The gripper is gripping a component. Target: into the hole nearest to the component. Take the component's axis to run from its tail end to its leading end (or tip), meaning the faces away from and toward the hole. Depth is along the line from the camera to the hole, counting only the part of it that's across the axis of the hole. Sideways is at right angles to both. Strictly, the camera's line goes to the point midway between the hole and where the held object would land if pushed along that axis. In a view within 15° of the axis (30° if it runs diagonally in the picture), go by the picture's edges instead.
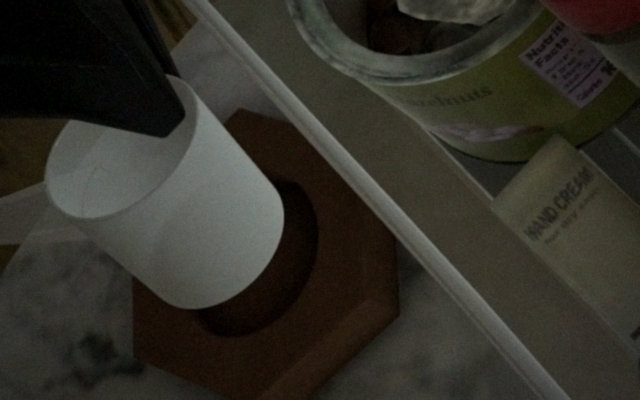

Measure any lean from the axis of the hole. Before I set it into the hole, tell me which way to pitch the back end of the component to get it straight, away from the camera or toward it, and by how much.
Toward the camera by 6°
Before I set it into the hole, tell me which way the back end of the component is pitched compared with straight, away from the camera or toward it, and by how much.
Away from the camera by 6°
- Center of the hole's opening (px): [242, 251]
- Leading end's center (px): [217, 242]
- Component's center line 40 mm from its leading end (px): [137, 163]
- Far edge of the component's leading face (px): [168, 219]
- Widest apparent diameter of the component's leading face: 158 px
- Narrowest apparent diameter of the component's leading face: 107 px
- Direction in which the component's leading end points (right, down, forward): [0.49, 0.53, 0.70]
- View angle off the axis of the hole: 39°
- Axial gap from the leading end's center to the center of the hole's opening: 12 mm
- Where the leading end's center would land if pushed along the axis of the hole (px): [241, 254]
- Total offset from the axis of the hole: 1 mm
